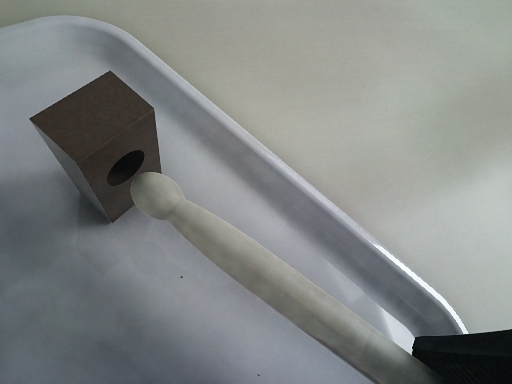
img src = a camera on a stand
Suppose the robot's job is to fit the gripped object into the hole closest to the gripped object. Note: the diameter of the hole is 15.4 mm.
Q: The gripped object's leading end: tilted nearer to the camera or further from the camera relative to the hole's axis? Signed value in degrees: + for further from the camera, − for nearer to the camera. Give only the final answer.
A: -1
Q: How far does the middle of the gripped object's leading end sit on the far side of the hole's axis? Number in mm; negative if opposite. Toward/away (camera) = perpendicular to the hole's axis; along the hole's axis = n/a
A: 2.2
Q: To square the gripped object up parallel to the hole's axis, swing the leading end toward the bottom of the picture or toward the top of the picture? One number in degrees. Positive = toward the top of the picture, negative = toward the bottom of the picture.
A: 6
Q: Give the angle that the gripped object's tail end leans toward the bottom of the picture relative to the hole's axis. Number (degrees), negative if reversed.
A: -6
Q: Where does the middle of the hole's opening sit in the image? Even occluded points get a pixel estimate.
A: (126, 168)
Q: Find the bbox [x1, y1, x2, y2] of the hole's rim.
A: [106, 150, 144, 185]
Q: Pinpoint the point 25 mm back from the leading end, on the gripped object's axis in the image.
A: (194, 222)
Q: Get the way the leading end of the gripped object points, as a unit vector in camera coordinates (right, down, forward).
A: [-0.81, -0.58, 0.07]
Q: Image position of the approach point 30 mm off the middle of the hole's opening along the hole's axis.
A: (192, 227)
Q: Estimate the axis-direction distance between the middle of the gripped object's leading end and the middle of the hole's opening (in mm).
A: 4.0
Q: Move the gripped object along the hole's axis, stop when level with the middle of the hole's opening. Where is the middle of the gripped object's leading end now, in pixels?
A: (126, 171)
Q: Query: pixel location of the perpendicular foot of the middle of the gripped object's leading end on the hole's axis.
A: (134, 175)
